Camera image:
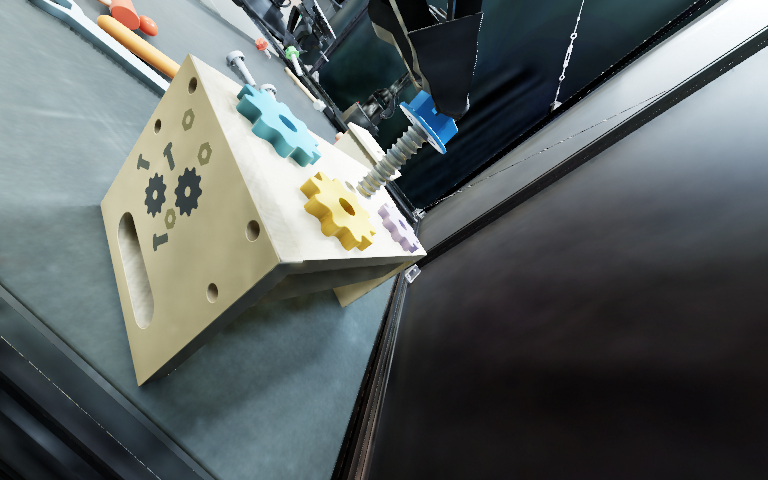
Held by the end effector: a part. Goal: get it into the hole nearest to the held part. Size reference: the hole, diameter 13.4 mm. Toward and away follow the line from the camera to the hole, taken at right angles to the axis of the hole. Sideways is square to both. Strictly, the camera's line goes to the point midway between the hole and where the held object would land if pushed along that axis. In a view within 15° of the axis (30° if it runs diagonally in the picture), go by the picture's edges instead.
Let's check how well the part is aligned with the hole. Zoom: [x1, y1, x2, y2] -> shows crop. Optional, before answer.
[330, 130, 440, 240]
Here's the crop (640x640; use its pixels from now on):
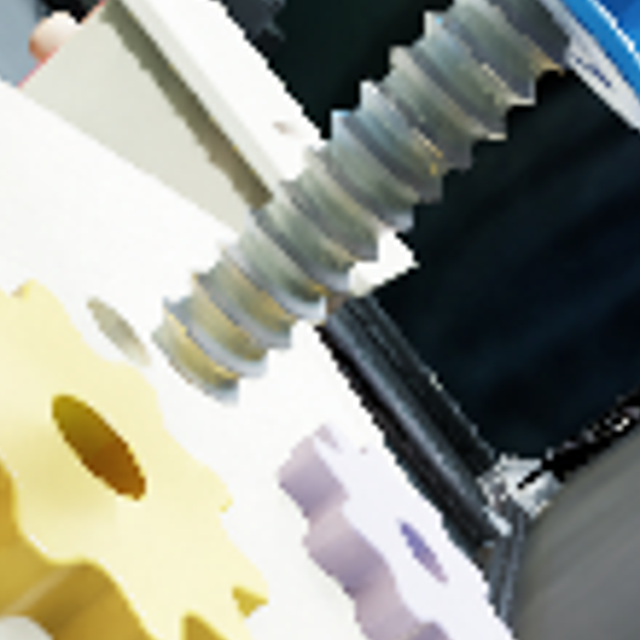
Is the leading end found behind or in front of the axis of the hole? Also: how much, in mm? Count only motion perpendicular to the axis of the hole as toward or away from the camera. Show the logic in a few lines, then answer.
Leading end at x=190, y=371, hole at x=100, y=446
Gap along the axis ≈ 12.5 mm
Pushed straight in, it lands at x=102, y=446
Its miss has a component of 1.5 px away from the viewer
Scale that way ≈ 3.5 px/mm
Offset = 1.5 / 3.5 = 0.4 mm
So: behind, 0.4 mm
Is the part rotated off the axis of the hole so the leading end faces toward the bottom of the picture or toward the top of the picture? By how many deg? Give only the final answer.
down, 5 degrees
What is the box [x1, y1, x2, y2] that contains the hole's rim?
[52, 393, 146, 498]
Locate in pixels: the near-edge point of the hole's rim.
x=81, y=462
